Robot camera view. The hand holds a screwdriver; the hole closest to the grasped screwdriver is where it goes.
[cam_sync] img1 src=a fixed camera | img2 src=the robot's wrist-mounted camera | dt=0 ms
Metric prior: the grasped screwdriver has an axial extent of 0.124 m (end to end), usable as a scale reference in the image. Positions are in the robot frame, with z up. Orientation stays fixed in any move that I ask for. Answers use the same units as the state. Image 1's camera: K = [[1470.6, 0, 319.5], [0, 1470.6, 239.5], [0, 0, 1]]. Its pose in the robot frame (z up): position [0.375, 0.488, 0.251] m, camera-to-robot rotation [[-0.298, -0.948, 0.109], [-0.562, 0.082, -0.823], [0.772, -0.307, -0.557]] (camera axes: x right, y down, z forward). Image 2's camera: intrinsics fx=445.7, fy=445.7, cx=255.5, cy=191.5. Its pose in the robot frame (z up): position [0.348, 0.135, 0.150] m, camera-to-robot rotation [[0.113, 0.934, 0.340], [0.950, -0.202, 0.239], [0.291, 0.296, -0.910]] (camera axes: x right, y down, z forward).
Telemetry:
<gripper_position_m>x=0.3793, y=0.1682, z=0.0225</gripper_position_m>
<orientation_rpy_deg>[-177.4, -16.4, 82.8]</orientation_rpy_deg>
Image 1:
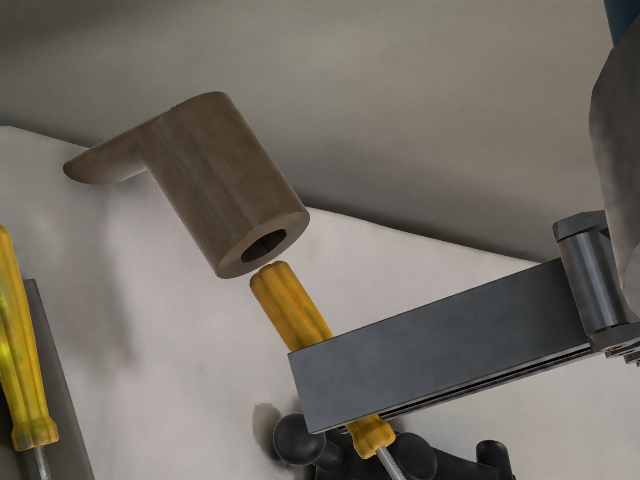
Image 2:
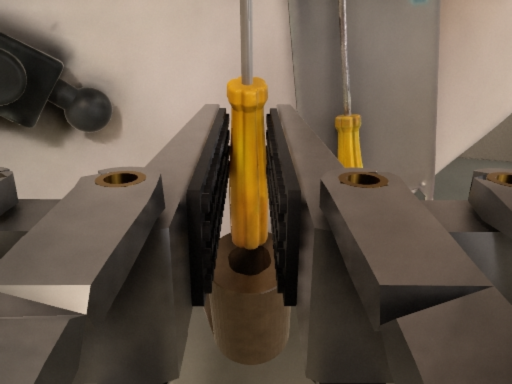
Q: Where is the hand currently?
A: x=0.3793, y=0.1682, z=0.0225
